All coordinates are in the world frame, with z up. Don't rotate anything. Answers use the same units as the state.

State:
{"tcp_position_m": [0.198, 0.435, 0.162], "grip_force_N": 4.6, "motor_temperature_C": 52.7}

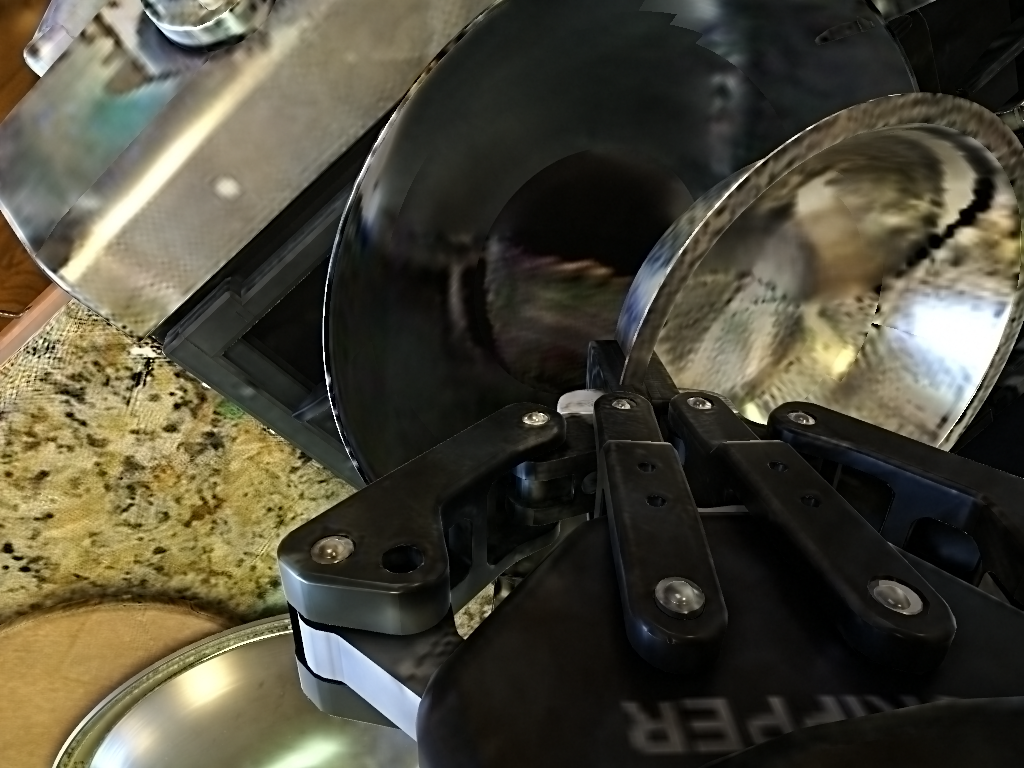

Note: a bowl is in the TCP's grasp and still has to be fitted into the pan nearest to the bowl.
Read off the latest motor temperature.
52.7 C
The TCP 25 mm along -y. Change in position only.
[0.000, -0.025, 0.000]
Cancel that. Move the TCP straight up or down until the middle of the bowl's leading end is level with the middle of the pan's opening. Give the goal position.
[0.198, 0.435, 0.123]
